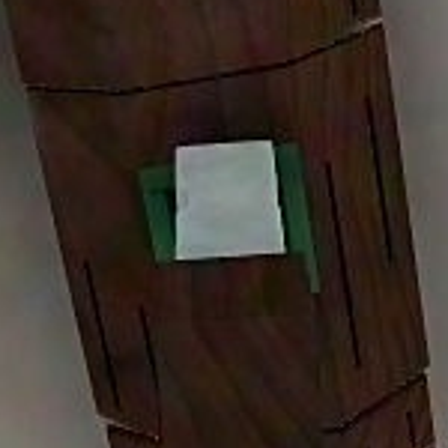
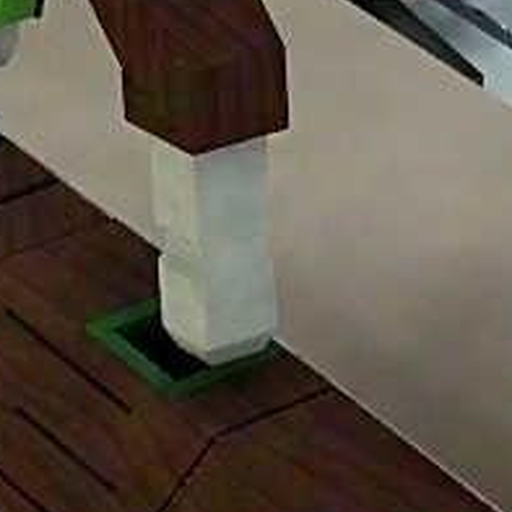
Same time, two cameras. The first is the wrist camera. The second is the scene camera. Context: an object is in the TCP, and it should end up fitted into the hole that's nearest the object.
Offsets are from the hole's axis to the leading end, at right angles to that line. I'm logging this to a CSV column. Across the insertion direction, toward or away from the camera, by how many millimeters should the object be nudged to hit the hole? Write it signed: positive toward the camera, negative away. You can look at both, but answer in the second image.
-7.6

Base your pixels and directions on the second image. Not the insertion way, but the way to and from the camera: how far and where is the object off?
7.6 mm too close to the camera

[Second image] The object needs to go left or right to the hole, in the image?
Left

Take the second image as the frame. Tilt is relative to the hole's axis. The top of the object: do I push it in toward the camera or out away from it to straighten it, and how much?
In toward the camera, 11 degrees

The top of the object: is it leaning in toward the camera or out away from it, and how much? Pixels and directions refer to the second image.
Out away from the camera, 11 degrees

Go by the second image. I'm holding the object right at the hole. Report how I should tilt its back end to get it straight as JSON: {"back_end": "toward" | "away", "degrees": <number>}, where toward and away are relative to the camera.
{"back_end": "toward", "degrees": 11}

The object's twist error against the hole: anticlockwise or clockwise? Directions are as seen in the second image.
The twist error is clockwise.

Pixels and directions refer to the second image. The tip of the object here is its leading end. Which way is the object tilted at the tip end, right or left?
Right

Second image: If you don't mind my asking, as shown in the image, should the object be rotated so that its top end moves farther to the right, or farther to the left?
Its top end should move 7° farther to the right.

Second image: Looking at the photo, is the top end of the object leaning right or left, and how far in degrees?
Left, 7°
